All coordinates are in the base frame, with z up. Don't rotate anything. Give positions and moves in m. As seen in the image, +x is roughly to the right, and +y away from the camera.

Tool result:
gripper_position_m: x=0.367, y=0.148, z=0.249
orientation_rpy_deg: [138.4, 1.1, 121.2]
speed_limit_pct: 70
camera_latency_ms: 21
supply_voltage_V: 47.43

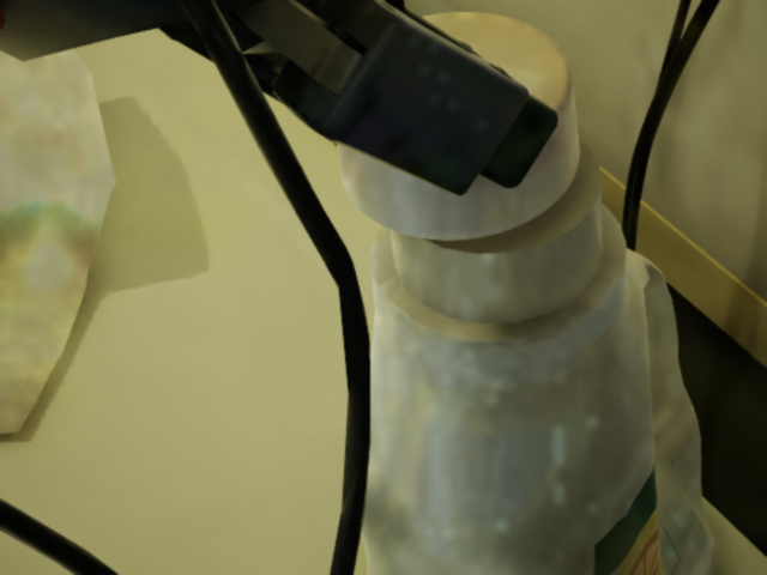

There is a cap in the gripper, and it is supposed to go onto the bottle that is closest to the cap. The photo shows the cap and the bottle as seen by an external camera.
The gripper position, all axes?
x=0.367, y=0.148, z=0.249
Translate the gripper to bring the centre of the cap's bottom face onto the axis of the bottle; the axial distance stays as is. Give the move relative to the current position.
x=0.008, y=-0.005, z=0.000
